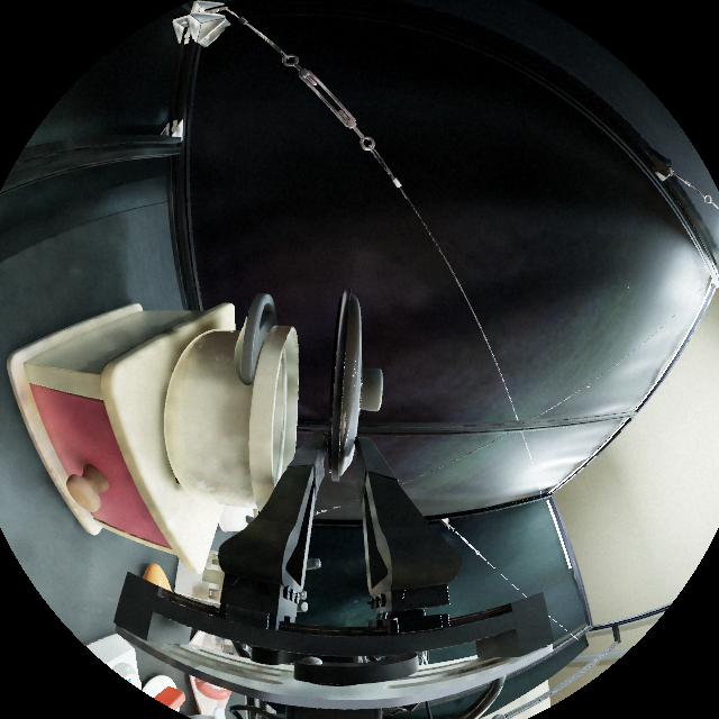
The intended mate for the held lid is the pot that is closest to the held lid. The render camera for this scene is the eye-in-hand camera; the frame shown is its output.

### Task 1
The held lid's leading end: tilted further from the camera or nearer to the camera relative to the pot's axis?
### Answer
further
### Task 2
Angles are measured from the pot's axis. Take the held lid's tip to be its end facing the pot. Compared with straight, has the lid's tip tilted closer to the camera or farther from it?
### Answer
Farther from the camera.
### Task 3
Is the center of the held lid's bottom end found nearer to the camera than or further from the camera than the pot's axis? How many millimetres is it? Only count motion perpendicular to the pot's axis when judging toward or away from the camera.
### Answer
Hard to tell from this view: probably between 10.0 mm nearer and 11.0 mm further. I'd look again from closer, or from another side.
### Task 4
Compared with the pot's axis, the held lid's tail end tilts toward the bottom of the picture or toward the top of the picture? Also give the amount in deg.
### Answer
1 degree down
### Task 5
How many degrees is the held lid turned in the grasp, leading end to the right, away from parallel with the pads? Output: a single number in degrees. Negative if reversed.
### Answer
-89
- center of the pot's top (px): (289, 422)
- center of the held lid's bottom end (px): (335, 384)
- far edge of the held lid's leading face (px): (338, 389)
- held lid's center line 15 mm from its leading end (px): (359, 385)
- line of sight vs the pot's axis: 83 degrees
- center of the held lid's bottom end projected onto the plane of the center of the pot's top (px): (292, 381)
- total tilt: 5 degrees
